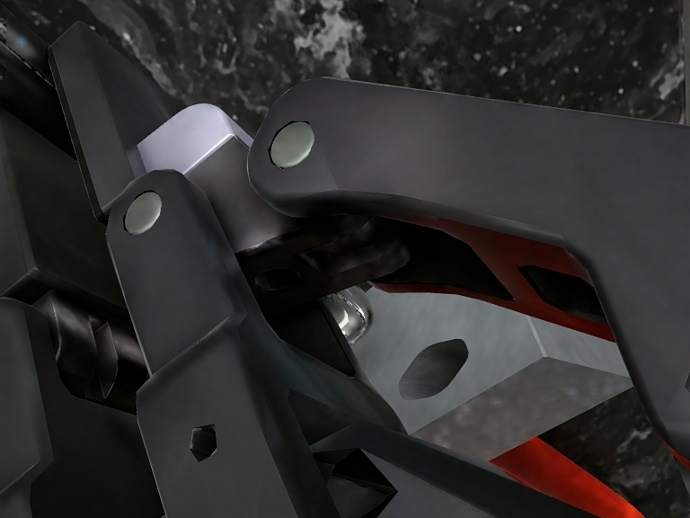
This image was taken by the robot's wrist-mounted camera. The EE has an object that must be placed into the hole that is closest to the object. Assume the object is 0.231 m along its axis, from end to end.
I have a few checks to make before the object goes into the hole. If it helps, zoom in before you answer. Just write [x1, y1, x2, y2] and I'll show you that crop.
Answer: [280, 260, 480, 460]
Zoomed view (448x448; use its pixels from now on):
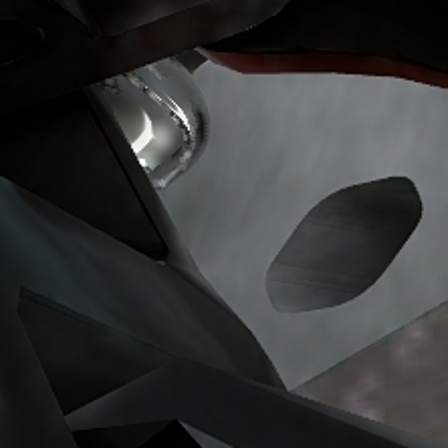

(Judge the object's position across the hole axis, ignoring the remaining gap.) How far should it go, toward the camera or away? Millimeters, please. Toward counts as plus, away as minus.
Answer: +11 mm

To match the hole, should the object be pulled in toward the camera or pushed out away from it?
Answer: Pulled in

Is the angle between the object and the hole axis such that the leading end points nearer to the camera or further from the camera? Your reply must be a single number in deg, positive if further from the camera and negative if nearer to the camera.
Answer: 9

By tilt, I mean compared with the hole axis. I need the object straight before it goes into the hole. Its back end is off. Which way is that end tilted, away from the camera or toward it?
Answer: Toward the camera.

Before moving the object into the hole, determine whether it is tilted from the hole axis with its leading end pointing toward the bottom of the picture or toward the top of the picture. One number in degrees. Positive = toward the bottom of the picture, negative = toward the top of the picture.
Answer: 16

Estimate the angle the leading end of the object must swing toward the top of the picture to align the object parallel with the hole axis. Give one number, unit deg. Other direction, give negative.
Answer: 16

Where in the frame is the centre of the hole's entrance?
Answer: [341, 246]

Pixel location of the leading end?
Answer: [161, 175]

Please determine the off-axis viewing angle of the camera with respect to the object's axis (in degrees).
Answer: 40 degrees

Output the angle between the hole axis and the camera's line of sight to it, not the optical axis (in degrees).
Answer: 39 degrees

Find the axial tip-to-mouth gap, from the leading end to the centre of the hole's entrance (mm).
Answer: 18 mm

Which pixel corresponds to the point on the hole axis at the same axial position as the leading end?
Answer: [230, 225]
